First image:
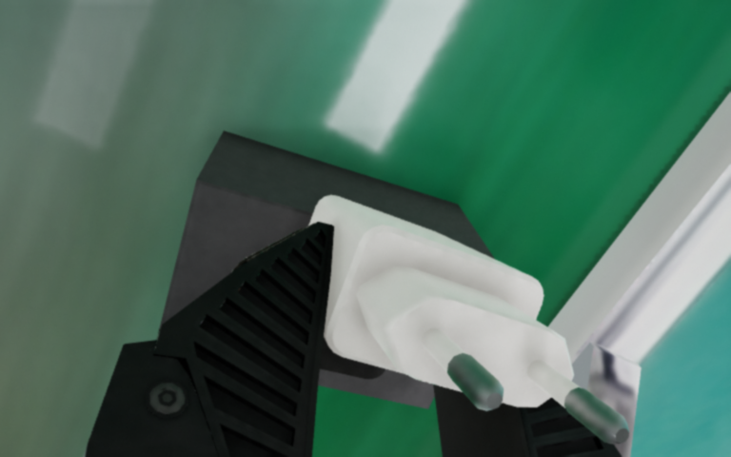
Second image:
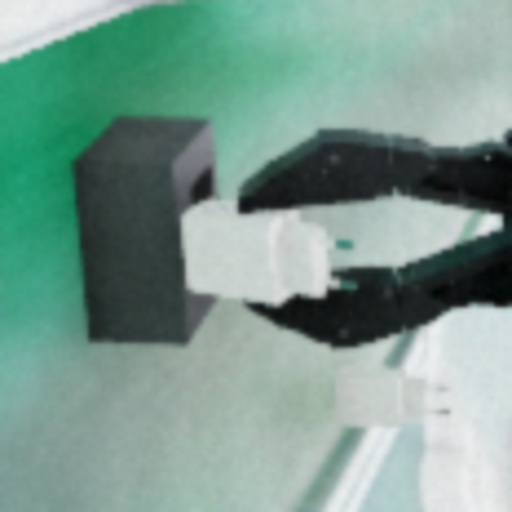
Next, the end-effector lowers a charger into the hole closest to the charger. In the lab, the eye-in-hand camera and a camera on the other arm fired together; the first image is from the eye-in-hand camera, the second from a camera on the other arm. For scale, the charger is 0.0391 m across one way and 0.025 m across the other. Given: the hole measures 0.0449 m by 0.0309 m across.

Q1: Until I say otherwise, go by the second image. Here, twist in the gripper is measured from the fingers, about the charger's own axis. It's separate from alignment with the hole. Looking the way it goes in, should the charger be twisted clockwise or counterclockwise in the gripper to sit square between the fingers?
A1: It should be twisted clockwise in the gripper.

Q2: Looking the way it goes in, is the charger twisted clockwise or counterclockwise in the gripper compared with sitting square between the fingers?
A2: It's twisted counterclockwise in the gripper.

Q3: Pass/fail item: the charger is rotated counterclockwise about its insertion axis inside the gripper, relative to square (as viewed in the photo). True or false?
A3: True

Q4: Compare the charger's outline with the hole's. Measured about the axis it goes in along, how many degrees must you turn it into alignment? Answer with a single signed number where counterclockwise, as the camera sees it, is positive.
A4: +4 degrees

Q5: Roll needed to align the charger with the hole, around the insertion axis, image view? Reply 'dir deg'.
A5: ccw 4

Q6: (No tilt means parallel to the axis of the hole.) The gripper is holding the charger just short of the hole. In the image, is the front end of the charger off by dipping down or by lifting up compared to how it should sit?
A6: up

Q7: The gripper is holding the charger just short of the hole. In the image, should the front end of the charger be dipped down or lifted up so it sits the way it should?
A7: down

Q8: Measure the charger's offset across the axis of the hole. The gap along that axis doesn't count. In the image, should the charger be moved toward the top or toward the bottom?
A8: Top

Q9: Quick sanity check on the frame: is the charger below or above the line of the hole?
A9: Below

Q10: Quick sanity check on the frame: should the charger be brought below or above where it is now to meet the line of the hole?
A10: Above

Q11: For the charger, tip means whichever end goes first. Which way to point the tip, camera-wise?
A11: Toward the camera.

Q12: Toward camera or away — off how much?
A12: 29 mm toward the camera.

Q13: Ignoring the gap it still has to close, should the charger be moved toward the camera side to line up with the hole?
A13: No
